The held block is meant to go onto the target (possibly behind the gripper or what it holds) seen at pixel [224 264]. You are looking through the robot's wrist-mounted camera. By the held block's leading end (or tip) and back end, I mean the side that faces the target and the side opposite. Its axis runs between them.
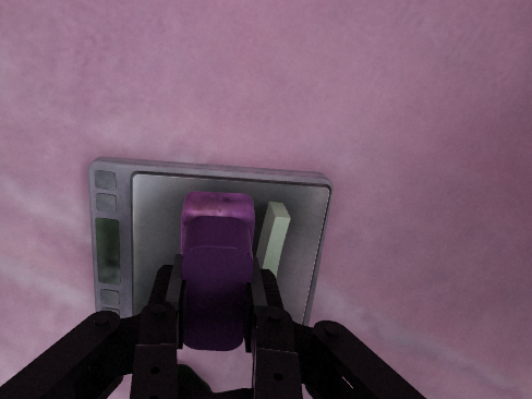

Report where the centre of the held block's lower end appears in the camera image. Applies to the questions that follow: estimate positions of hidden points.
[215, 244]
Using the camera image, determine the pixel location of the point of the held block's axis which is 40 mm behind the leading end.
[215, 303]
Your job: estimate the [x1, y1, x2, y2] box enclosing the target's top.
[129, 171, 334, 342]
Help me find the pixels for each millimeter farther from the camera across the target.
1.6
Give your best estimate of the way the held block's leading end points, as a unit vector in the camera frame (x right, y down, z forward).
[0.03, -0.49, 0.87]
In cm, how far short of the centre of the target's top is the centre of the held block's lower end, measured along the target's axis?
0.78 cm
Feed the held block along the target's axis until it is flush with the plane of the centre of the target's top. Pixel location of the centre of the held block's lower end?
[215, 237]
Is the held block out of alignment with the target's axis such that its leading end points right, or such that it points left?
right
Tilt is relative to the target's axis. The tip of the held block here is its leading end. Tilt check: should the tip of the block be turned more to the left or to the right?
left
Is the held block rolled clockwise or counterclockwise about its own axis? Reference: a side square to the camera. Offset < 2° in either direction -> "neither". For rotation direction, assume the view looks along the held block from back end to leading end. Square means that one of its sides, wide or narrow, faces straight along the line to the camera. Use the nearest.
clockwise
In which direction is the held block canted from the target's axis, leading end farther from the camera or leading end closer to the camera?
closer
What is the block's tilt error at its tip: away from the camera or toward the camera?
The tip is off by 9° toward the camera.
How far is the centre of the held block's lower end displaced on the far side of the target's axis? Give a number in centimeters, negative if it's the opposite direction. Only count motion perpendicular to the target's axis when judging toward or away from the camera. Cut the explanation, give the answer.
-1.66
